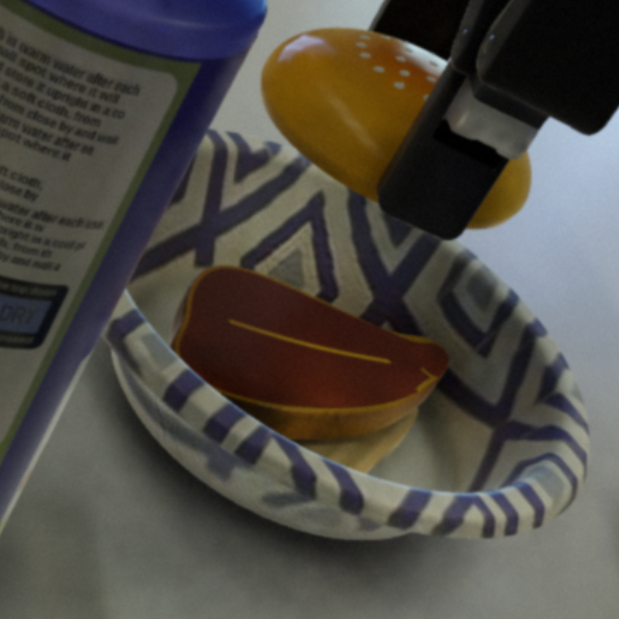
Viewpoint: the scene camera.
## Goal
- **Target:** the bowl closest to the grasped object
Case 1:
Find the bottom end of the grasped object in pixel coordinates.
(390, 147)

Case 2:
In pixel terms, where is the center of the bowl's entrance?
(347, 303)

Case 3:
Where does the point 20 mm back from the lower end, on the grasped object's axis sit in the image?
(425, 77)

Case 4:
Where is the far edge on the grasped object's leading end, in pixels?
(418, 103)

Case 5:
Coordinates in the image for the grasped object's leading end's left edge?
(265, 77)

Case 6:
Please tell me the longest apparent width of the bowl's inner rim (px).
512 px

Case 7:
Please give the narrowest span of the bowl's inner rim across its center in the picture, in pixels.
249 px

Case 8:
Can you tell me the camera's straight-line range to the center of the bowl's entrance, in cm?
35.8 cm

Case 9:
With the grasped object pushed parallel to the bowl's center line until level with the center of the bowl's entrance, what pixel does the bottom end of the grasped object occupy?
(322, 260)

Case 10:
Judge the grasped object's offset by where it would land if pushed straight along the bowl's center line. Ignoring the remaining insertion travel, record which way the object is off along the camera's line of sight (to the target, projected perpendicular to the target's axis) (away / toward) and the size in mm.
Away, 13.0 mm

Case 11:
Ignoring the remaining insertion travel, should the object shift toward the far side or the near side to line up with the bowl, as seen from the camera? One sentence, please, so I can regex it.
It should shift toward the near side.

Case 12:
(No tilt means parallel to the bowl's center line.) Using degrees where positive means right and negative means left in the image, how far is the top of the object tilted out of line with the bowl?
-4°

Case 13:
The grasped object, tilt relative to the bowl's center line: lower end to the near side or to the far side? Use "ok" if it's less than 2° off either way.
ok
